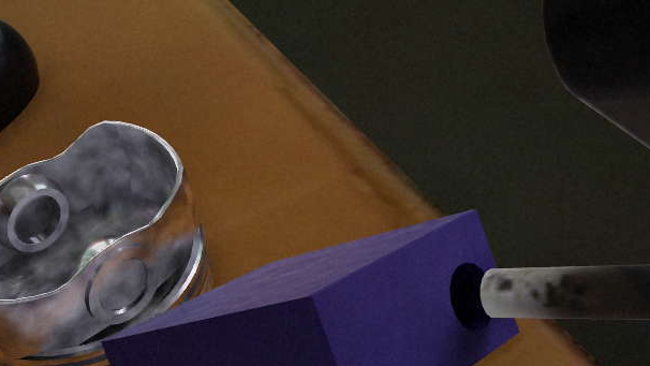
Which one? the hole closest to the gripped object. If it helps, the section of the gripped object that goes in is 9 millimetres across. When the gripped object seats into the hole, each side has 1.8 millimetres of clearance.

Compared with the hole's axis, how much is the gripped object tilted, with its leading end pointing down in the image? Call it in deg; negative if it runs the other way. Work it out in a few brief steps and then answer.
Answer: Leading end at [492, 293]
20 mm back along its center line: [592, 292]
If it were straight, that would be at [588, 275]
The difference has a component of 17.5 px down in the image
At about 5.96 px/mm, that's 17.5 / 5.96 = 2.9 mm
Its rear end leans asin(2.9 / 20) = 8° that way, so its leading end points up in the image
=> -8
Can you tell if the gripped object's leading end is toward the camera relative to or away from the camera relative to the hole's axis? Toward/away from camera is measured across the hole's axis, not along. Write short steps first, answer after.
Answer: Leading end at [492, 293], hole at [472, 296]
Gap along the axis ≈ 2.9 mm
Pushed straight in, it lands at [480, 295]
Its miss has a component of 8.1 px away from the camera
Scale that way ≈ 3.31 px/mm
Offset = 8.1 / 3.31 = 2.4 mm
=> away
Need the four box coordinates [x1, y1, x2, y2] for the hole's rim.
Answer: [449, 262, 493, 331]
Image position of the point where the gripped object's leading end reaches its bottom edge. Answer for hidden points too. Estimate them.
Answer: [494, 318]
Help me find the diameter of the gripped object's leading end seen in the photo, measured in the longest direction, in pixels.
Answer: 49
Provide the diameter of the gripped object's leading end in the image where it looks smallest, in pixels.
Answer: 28
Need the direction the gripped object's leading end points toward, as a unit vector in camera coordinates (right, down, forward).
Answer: [-0.71, 0.05, 0.70]
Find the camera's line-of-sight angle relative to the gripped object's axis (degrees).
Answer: 56
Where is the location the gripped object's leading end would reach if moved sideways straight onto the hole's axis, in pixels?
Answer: [484, 294]
